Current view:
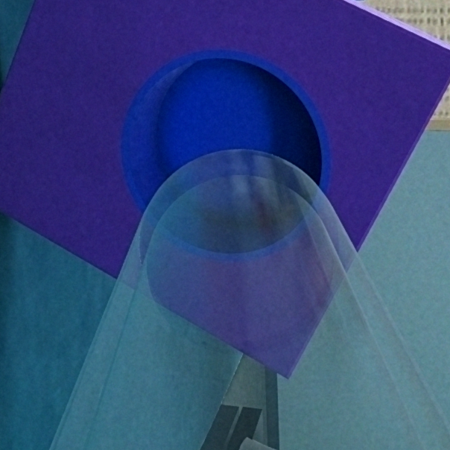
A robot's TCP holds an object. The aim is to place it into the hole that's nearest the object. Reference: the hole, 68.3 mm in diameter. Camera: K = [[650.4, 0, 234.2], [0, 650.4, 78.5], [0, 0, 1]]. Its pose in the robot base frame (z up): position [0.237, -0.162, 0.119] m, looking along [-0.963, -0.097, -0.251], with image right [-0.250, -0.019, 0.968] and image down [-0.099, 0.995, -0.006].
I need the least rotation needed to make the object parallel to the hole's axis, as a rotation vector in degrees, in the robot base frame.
[-4, 15, 1]
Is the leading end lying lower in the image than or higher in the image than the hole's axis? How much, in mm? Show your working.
Leading end at (239, 246), hole at (221, 157)
Gap along the axis ≈ 8.5 mm
Pushed straight in, it lands at (245, 237)
Its miss has a component of 77.4 px down in the image
Scale that way ≈ 2.81 px/mm
Offset = 77.4 / 2.81 = 27.5 mm
Final answer: Lower, 27.5 mm
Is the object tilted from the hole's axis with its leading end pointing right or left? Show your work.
Leading end at (239, 246)
50 mm back along its center line: (243, 317)
If it were straight, that would be at (192, 320)
The difference has a component of 49.4 px right
At about 3.78 px/mm, that's 49.4 / 3.78 = 13.1 mm
Its back end leans asin(13.1 / 50) = 15° that way, so its leading end points left
Final answer: Left
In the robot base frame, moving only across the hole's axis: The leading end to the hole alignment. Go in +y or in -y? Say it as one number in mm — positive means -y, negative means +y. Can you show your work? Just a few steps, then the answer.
Move right ≈ -8.3 mm, along [-0.01, 0.04, 1.00]
Move down in the image ≈ -27.5 mm, along [-0.23, 0.97, -0.04]
y: -8.3 × 0.04 + -27.5 × 0.97 = -27.0 mm
Final answer: 27.0
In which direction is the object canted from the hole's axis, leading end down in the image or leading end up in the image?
Down
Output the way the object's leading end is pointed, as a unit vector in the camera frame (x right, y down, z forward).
[-0.01, -0.11, 0.99]
